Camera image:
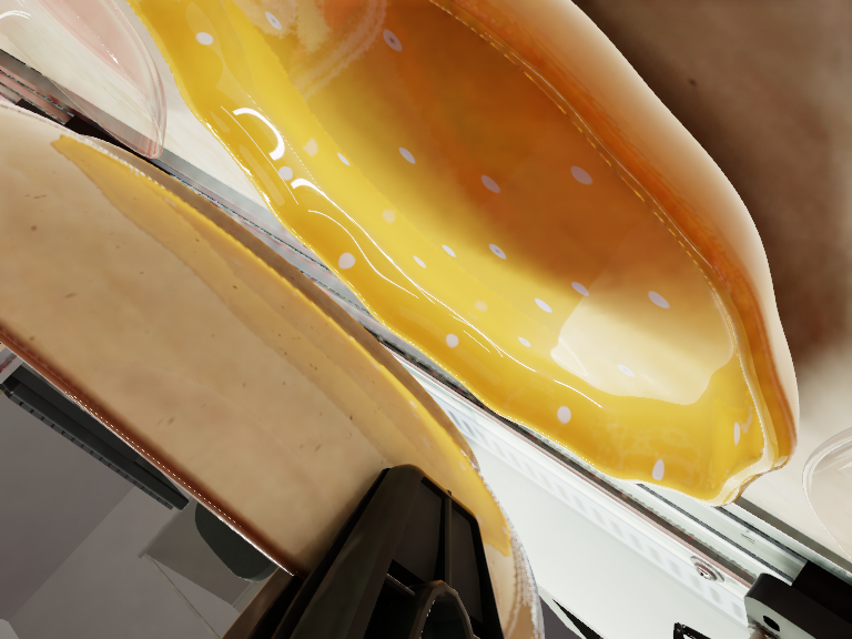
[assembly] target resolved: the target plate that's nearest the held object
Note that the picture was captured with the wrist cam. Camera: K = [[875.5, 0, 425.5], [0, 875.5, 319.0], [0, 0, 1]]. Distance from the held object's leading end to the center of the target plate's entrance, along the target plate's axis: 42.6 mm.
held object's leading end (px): (274, 326)
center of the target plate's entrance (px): (418, 239)
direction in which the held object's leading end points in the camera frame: [0.60, -0.75, 0.28]
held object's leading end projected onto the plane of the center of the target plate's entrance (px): (406, 184)
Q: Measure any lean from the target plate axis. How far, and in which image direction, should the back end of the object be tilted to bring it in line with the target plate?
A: 2.6° to the left
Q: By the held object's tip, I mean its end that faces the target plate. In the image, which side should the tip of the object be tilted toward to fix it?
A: Right
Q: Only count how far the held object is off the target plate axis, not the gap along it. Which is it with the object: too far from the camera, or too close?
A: Too close to the camera, 23.8 mm.
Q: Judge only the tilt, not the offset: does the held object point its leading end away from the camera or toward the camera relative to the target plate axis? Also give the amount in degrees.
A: away, 2.8°
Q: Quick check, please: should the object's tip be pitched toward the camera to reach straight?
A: Yes
